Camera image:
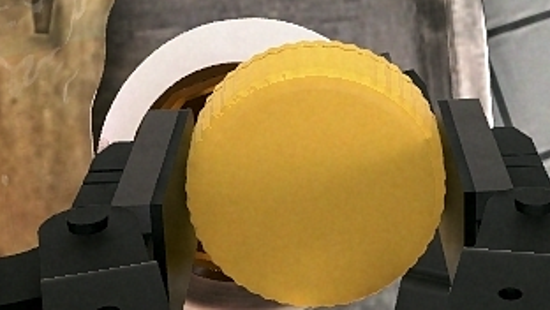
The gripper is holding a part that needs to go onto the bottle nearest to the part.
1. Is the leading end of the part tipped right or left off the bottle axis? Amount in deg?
1.0° left
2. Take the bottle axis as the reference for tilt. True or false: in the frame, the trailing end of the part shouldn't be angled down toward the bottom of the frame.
True
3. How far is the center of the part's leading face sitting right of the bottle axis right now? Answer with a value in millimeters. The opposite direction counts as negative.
+15.5
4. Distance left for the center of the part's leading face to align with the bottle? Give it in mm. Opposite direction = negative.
+15.5
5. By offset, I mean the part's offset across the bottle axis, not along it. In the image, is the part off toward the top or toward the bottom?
Top
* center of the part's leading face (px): (316, 158)
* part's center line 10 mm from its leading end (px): (316, 185)
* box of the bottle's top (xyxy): [132, 76, 327, 271]
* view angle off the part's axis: 23.2°
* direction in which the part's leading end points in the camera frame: [-0.05, -0.27, 0.96]
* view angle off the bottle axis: 5.7°
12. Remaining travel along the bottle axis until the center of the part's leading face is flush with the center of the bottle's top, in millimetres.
Unclear when looking along the axis: probably 16 to 39 mm. A side view would settle it.
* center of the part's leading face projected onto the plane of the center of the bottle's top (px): (319, 156)
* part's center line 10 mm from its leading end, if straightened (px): (315, 159)
